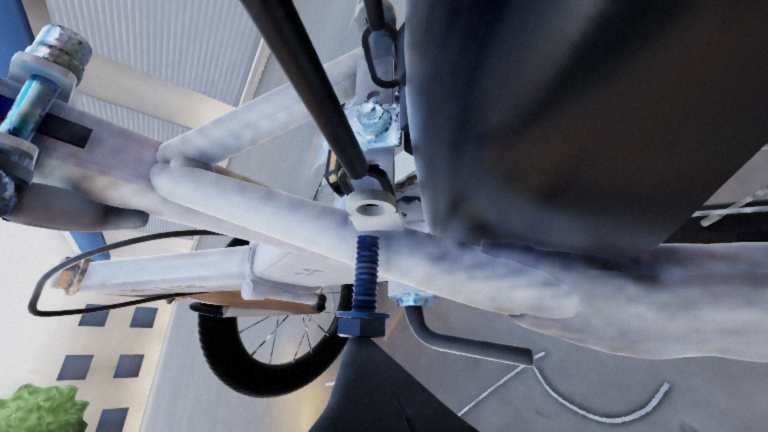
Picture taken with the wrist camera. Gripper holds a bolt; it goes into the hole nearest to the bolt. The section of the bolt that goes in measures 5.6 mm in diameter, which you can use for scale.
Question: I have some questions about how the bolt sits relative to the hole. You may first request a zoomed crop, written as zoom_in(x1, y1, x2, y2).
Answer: zoom_in(250, 140, 480, 370)
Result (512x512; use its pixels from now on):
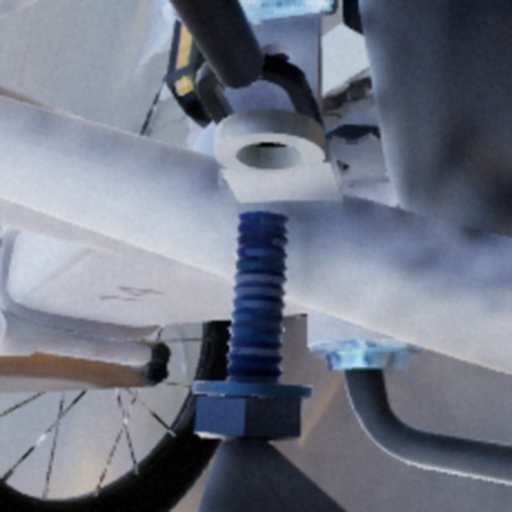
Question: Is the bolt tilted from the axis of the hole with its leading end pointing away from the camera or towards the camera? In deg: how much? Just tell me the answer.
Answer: Towards, 5°
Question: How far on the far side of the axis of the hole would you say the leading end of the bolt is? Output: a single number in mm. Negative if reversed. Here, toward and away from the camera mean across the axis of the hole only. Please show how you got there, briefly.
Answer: Leading end at [263, 218], hole at [269, 156]
Gap along the axis ≈ 6.3 mm
Pushed straight in, it lands at [266, 165]
Its miss has a component of 8.4 px away from the camera
Scale that way ≈ 3.71 px/mm
Offset = 8.4 / 3.71 = 2.3 mm
Answer: 2.3
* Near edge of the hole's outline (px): [270, 142]
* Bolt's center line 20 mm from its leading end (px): [251, 415]
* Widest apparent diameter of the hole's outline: 66 px
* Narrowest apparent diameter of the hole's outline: 27 px
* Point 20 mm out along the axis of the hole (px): [261, 344]
